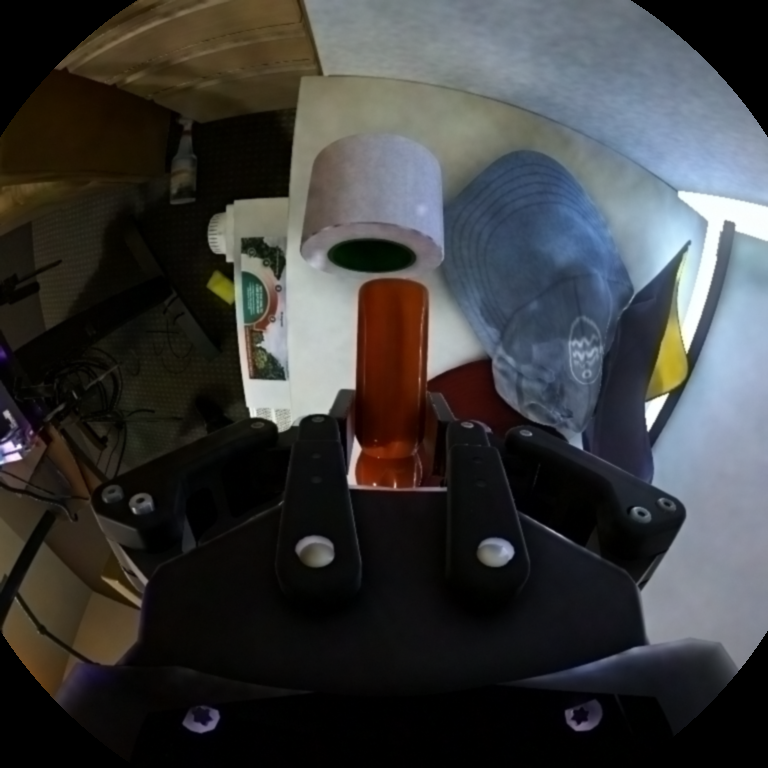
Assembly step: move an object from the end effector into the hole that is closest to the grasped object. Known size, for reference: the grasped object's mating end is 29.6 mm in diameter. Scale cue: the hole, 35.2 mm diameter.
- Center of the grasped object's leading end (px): (394, 283)
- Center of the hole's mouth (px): (371, 257)
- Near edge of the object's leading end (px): (395, 276)
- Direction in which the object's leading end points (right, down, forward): [0.03, -0.99, -0.10]
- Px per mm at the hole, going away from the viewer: 0.9
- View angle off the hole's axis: 67°
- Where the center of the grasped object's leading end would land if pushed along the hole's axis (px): (394, 254)
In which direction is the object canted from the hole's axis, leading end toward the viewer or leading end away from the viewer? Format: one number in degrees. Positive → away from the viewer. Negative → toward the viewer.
-6
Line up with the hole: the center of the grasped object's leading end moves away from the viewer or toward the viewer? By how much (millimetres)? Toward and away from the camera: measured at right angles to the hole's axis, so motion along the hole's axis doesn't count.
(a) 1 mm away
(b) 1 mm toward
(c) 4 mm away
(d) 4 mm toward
c
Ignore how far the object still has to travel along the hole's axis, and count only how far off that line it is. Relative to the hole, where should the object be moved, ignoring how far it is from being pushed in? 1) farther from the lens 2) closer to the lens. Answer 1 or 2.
1
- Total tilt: 6°
